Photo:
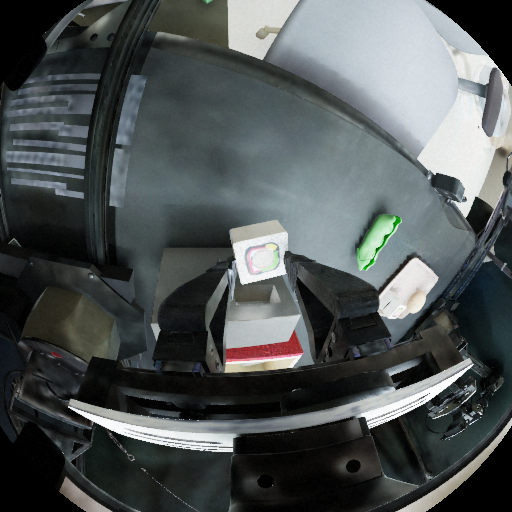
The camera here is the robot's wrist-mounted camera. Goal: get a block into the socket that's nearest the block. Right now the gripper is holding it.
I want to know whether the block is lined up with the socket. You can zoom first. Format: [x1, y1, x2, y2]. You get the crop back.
[190, 220, 310, 340]
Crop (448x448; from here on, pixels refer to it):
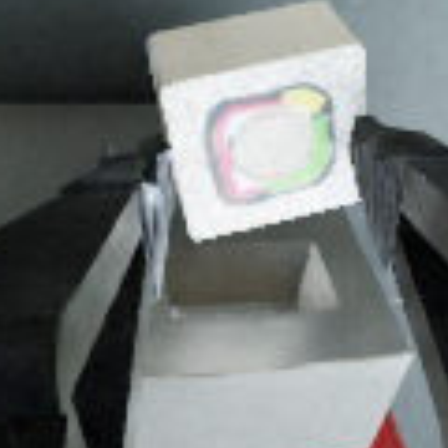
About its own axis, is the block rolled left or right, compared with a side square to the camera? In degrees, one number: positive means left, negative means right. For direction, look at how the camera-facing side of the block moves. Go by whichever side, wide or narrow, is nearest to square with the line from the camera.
-11
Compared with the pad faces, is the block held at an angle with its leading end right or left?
Right
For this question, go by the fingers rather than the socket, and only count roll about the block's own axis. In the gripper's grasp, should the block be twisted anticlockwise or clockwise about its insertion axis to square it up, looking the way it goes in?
Clockwise
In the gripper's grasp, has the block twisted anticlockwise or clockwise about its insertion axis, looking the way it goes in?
Anticlockwise
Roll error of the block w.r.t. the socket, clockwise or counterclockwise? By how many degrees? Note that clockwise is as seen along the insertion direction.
0 deg
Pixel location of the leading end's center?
(268, 190)
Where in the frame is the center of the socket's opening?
(248, 277)
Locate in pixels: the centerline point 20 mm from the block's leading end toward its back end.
(259, 111)
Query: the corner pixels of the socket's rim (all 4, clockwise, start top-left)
(157, 246), (312, 239), (342, 308), (173, 320)
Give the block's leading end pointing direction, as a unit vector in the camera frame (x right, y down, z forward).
[0.10, 0.81, 0.57]
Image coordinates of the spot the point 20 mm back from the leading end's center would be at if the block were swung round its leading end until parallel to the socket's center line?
(285, 111)
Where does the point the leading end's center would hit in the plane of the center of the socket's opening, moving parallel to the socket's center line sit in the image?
(249, 277)
